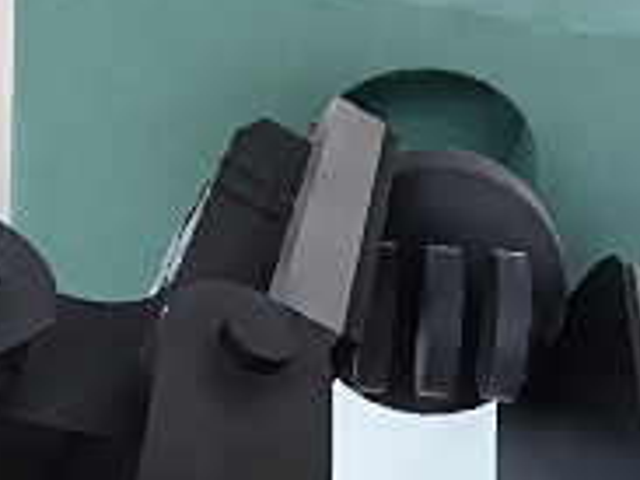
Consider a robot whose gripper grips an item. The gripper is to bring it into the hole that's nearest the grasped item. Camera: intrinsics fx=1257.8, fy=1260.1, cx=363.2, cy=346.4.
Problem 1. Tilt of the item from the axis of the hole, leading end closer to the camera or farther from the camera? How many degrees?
farther, 15°

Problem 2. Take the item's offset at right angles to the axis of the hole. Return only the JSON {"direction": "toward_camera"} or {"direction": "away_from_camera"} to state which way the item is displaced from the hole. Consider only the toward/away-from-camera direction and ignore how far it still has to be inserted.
{"direction": "away_from_camera"}

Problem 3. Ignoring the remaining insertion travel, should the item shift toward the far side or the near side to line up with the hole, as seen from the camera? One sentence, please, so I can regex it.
It should shift toward the near side.
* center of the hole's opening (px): [418, 177]
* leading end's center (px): [430, 268]
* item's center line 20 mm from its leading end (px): [442, 349]
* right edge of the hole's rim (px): [539, 162]
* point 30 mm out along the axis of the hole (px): [438, 350]
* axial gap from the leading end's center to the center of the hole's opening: 15 mm
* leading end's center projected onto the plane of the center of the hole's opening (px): [420, 190]
